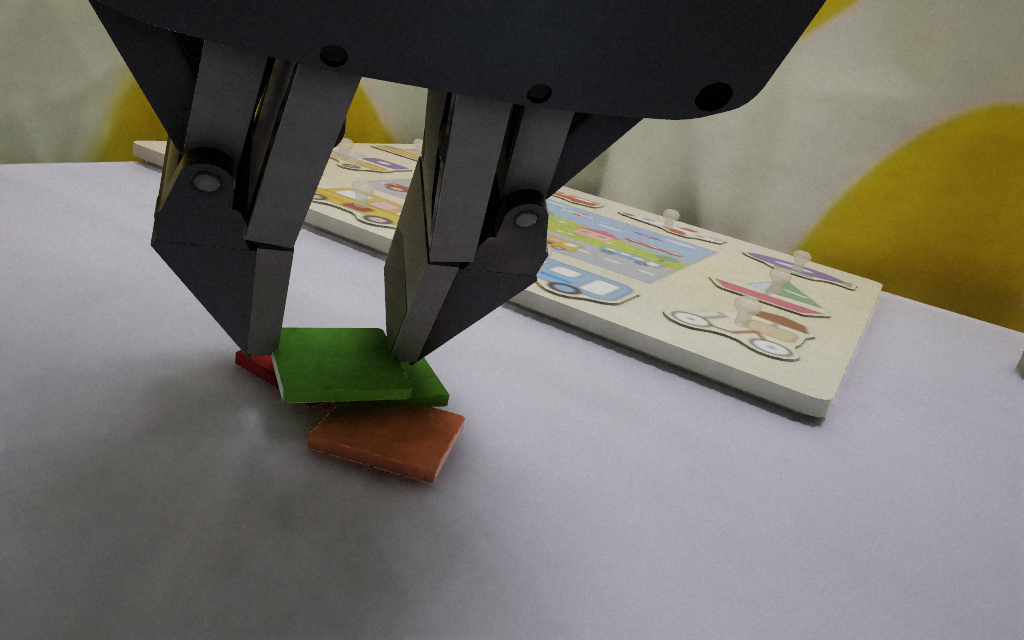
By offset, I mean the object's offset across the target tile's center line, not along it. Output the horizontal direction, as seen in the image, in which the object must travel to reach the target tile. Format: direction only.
right
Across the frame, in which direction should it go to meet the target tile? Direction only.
right
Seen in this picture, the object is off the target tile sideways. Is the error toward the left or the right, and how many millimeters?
Toward the left, 9 mm
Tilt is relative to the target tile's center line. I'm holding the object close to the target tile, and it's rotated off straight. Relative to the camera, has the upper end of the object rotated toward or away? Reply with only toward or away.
toward
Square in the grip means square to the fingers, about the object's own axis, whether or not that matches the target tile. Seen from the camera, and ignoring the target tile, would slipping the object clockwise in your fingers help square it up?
Yes
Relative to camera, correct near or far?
Far
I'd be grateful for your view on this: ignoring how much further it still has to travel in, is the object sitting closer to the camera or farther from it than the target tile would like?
closer
